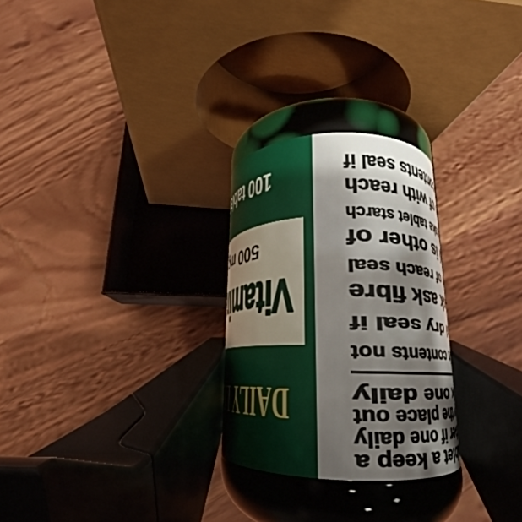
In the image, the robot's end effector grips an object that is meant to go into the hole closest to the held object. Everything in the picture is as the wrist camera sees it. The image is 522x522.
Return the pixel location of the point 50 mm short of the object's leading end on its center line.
(332, 340)
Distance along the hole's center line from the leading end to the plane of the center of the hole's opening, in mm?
3.2 mm
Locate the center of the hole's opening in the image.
(300, 110)
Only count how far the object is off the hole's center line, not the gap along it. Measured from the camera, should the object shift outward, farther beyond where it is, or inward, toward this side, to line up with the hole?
Inward
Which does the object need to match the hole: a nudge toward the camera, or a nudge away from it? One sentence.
It needs a nudge toward the camera.
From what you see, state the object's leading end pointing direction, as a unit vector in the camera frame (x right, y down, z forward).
[0.02, -0.96, 0.27]
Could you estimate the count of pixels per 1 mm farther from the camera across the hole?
2.4
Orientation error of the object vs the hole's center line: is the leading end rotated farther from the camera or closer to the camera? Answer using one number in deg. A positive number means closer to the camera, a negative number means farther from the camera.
1
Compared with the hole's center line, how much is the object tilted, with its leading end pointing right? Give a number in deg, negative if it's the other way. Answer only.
-1
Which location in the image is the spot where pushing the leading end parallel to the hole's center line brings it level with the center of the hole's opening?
(327, 134)
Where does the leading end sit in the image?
(327, 145)
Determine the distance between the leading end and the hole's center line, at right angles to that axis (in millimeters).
12.8 mm
